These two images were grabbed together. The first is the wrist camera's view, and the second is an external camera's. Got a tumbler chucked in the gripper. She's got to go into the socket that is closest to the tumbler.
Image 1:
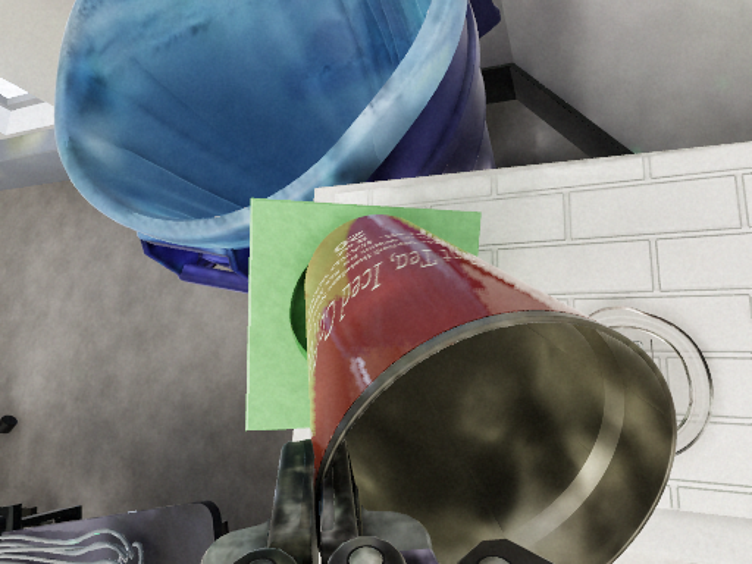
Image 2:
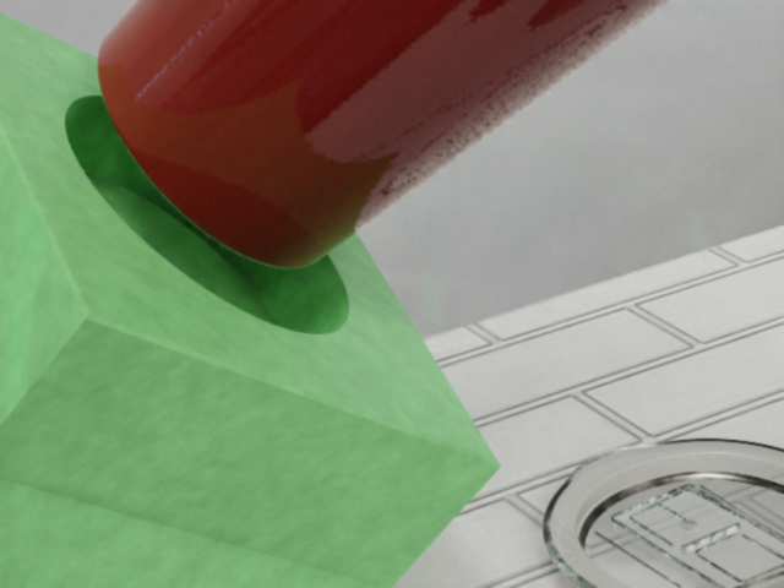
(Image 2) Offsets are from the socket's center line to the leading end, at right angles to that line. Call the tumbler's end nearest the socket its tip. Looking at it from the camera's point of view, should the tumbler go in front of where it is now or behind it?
front
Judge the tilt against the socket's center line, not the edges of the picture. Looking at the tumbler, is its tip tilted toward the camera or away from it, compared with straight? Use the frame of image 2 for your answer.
away
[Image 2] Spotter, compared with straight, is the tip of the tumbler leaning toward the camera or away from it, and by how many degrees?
Away from the camera, 8°
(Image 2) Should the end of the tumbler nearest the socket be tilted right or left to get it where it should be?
right
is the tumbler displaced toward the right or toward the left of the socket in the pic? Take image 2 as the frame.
toward the left
